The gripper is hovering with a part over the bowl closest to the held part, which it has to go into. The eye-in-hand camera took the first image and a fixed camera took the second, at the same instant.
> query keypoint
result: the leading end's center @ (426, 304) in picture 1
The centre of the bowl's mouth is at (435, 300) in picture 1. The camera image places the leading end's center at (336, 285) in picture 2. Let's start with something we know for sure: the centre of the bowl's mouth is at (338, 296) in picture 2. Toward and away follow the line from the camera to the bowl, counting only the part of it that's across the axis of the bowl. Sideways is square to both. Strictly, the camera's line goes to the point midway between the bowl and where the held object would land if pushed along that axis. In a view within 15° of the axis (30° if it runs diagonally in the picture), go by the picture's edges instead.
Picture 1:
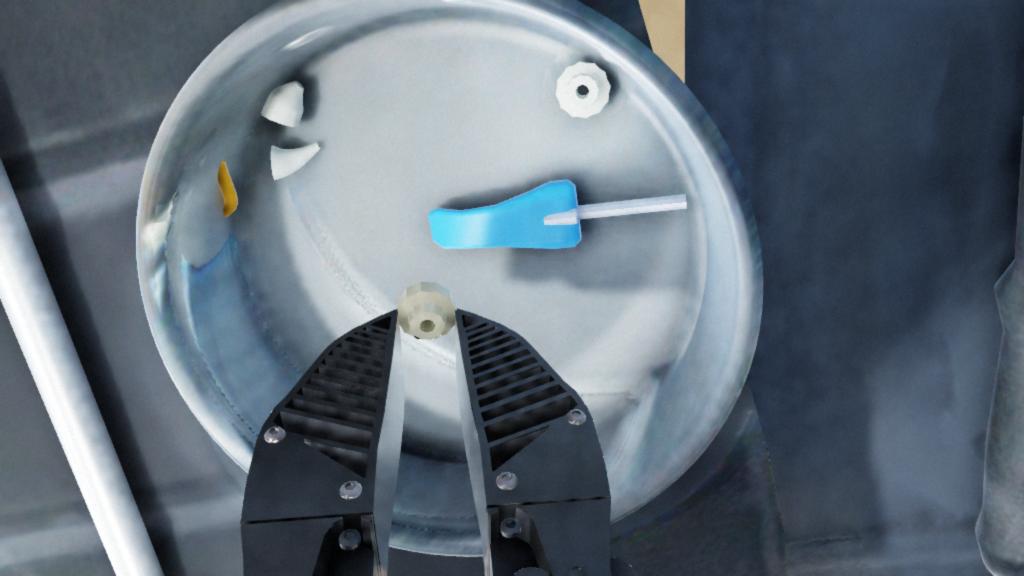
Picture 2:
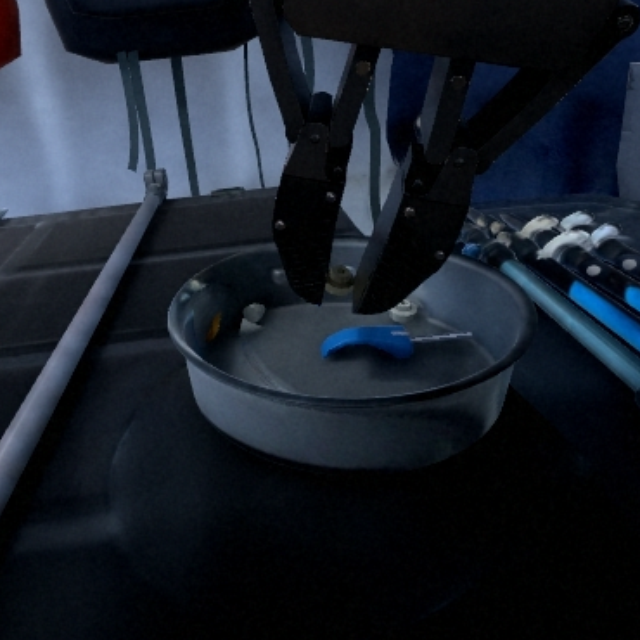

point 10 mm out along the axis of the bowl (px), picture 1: (426, 315)
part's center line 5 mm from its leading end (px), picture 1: (427, 316)
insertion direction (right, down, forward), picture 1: [0.11, -0.34, 0.93]
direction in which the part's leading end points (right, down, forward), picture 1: [-0.11, -0.56, 0.82]
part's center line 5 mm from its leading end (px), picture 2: (339, 277)
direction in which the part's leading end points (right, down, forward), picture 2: [-0.08, 0.71, 0.70]
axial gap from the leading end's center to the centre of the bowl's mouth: 5.1 mm
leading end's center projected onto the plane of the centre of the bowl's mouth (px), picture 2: (336, 295)
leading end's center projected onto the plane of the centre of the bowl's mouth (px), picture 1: (431, 296)

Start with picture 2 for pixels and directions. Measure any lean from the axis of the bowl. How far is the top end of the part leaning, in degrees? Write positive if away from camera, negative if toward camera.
-15°

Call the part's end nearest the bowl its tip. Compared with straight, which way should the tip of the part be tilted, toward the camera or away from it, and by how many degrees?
Toward the camera, 15°

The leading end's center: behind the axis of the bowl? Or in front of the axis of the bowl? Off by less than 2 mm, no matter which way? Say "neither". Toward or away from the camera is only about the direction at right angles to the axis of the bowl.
neither

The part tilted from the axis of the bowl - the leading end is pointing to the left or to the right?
left

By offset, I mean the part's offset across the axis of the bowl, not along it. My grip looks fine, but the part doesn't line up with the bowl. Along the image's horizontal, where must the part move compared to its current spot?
To the right of it.

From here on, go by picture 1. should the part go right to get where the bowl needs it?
yes

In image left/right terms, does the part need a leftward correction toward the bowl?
No
